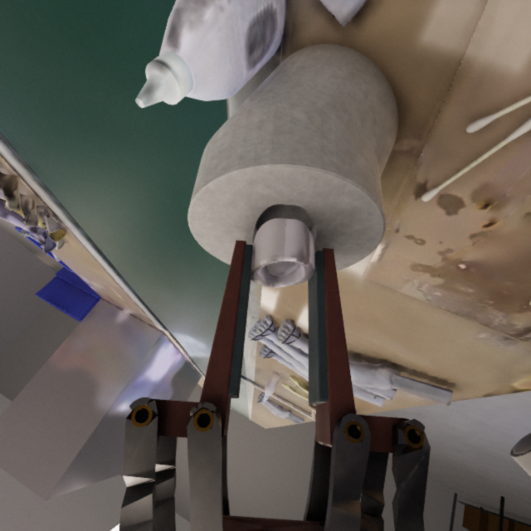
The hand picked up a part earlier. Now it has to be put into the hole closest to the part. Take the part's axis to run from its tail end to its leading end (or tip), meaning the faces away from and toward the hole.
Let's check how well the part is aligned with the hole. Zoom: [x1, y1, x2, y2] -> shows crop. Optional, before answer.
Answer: [210, 170, 360, 320]
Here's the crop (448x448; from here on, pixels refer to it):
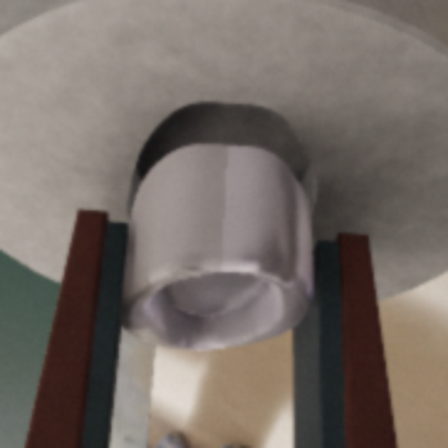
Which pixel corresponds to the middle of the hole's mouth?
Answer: (220, 201)
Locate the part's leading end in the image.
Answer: (217, 221)
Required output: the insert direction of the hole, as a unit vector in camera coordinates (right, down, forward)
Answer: [0.08, -0.89, 0.45]
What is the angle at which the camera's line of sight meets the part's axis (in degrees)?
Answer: 64.6
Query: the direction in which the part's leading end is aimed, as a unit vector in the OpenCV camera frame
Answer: [0.07, -0.93, 0.36]
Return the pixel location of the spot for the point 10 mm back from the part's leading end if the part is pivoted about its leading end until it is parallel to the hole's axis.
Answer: (214, 278)
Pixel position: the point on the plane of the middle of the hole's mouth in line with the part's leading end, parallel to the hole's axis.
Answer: (219, 201)
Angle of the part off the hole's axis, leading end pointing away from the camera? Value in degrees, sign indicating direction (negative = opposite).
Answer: -5.9
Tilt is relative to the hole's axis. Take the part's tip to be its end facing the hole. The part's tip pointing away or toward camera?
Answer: toward
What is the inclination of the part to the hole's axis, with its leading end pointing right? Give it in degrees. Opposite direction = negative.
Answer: -0.6
